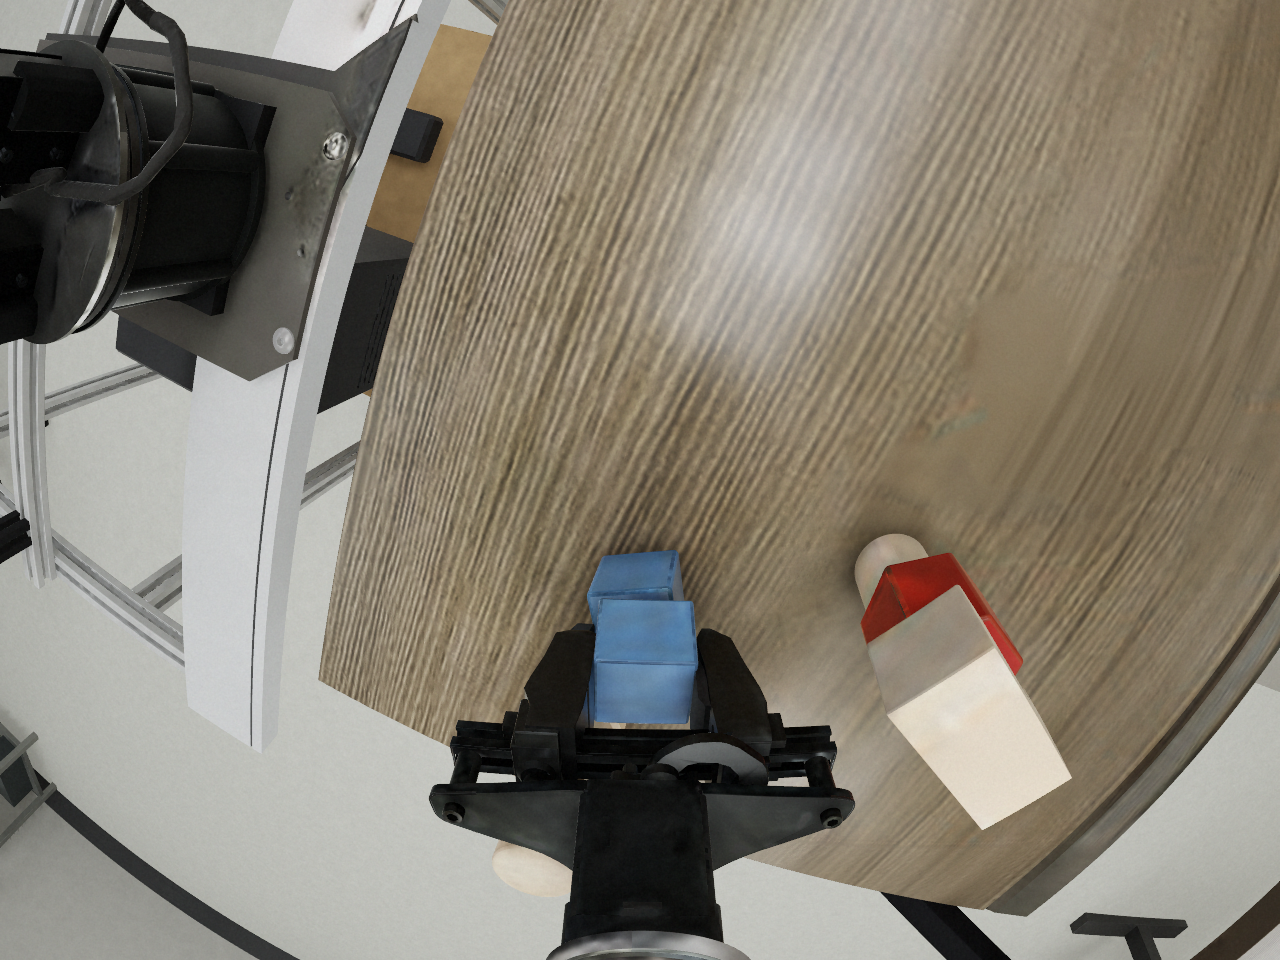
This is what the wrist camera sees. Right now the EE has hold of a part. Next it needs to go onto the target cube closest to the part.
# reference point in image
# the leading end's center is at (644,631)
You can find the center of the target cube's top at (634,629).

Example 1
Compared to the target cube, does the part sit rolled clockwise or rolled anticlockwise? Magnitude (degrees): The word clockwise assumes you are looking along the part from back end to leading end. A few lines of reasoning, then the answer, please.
Across its leading end, its midline runs from (598,630) to (689,633)
Matched to the target cube, that would run from (599,636) to (689,626)
So it's rolled about 12° clockwise
So: 12° clockwise
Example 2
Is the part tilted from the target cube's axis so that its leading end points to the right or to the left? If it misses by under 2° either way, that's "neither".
left
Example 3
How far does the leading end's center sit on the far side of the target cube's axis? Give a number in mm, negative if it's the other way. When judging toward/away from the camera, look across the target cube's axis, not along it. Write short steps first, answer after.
Leading end at (644,631), target cube at (634,629)
Gap along the axis ≈ 7.1 mm
Pushed straight on, it lands at (646,620)
Its miss has a component of 12.0 px nearer to the camera
Scale that way ≈ 2.44 px/mm
Offset = 12.0 / 2.44 = 4.9 mm
So: -4.9
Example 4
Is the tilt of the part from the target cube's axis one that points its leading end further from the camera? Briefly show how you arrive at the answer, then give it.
Leading end at (644,631)
20 mm back along its center line: (643,678)
If it were straight, that would be at (635,668)
The difference has a component of 9.0 px further from the camera
At about 2.58 px/mm, that's 9.0 / 2.58 = 3.5 mm
Its back end leans asin(3.5 / 20) = 10° that way, so its leading end points nearer to the camera
So: no
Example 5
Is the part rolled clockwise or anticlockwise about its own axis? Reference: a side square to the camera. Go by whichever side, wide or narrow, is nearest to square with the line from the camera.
clockwise
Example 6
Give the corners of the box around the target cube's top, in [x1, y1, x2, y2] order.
[584, 587, 682, 667]
